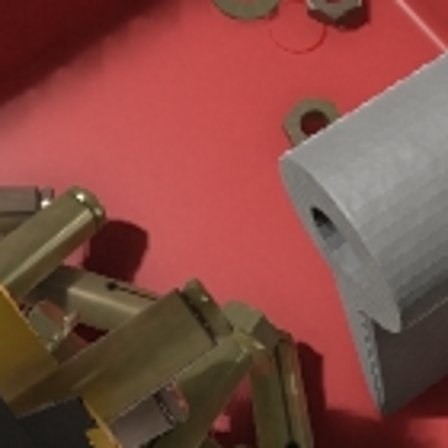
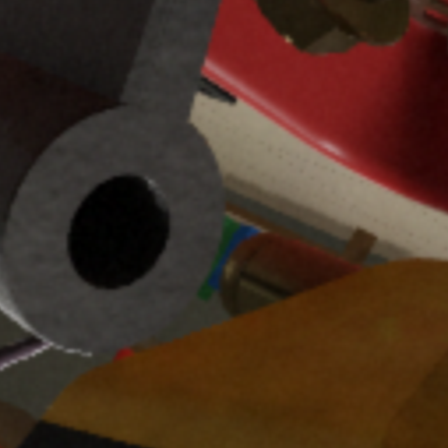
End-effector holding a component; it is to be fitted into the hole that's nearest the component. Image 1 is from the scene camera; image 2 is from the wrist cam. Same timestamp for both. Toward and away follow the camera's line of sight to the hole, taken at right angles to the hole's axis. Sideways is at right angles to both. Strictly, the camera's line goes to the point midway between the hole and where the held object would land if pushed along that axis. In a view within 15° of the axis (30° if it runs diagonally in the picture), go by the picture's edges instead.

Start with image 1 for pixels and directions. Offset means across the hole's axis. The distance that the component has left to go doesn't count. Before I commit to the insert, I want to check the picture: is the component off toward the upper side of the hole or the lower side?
It's off toward the upper side in the picture.

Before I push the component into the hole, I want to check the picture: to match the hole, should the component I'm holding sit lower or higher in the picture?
lower

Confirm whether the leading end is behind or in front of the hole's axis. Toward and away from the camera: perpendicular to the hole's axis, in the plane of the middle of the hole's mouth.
behind

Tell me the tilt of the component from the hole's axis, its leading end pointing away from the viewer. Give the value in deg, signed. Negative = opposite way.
-1

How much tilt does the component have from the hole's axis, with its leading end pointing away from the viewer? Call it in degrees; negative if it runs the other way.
-1

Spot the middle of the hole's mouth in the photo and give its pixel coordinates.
(338, 246)

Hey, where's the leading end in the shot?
(215, 303)

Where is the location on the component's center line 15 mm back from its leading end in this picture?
(133, 360)

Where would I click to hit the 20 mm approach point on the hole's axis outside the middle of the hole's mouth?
(231, 318)

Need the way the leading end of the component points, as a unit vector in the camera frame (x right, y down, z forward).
[0.80, -0.57, 0.21]

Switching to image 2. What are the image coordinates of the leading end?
(254, 276)

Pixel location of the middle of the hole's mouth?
(120, 232)

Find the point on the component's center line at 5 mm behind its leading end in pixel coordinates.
(282, 289)

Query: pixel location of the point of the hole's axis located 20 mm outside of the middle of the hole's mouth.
(216, 286)

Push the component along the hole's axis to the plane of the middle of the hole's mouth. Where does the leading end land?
(153, 223)

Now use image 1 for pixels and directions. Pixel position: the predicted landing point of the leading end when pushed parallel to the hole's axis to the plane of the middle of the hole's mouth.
(323, 232)

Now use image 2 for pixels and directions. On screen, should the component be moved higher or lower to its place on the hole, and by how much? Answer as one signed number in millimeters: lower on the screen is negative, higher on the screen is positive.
-3.1 mm
